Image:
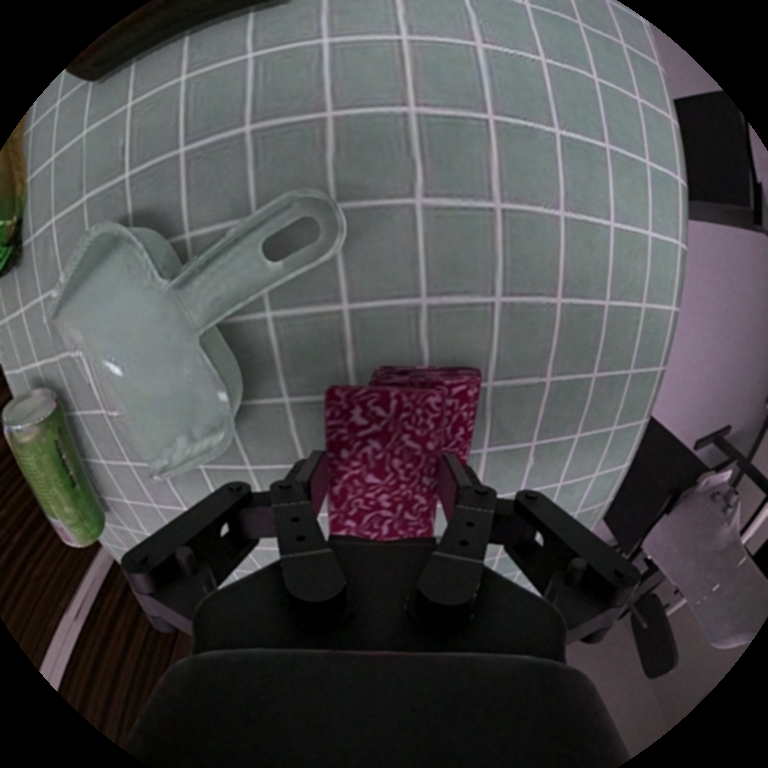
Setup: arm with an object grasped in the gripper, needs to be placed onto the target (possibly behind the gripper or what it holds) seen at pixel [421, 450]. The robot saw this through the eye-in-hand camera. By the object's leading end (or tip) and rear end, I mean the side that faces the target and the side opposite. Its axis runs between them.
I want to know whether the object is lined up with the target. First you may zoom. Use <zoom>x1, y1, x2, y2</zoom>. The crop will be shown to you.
<zoom>160, 290, 560, 690</zoom>
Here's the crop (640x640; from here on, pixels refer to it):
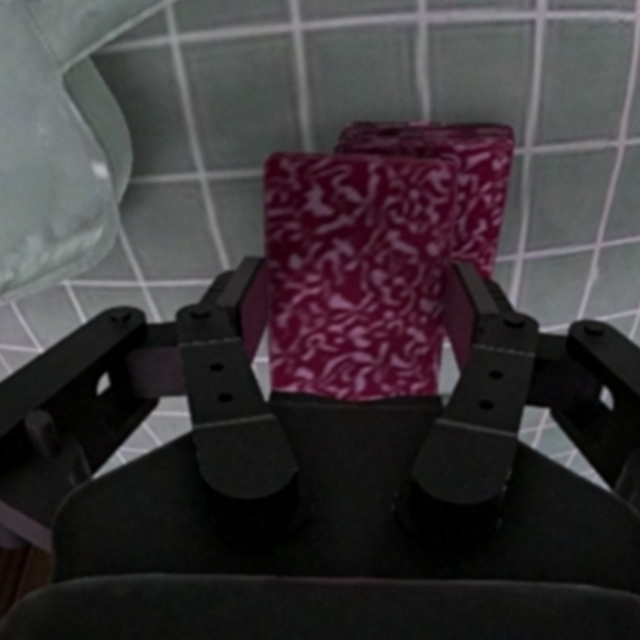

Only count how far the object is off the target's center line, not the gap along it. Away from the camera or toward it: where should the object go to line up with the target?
Away from it

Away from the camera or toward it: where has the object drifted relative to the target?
Toward it

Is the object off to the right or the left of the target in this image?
The left

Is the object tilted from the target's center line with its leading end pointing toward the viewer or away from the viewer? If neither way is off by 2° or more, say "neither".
Away

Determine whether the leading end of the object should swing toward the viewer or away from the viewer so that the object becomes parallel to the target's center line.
Toward

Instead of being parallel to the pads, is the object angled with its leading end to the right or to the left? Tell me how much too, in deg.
Hard to tell from this view: probably between 21° left and 31° right. A closer look or another angle would help.

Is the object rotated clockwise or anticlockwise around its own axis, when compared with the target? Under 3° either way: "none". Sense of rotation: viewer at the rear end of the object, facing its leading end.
none

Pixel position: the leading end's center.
(358, 294)

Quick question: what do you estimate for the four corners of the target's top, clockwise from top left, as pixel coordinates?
(335, 142), (518, 140), (477, 336), (337, 344)

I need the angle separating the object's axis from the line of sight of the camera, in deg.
25

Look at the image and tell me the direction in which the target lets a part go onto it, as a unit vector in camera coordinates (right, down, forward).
[-0.06, -0.44, 0.89]

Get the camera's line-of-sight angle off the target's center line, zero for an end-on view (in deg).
40

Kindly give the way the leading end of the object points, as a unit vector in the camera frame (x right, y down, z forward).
[0.01, -0.14, 0.99]

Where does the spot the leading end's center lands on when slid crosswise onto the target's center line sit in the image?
(427, 291)

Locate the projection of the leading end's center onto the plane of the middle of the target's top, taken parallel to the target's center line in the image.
(354, 258)

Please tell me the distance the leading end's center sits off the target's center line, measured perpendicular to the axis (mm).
22
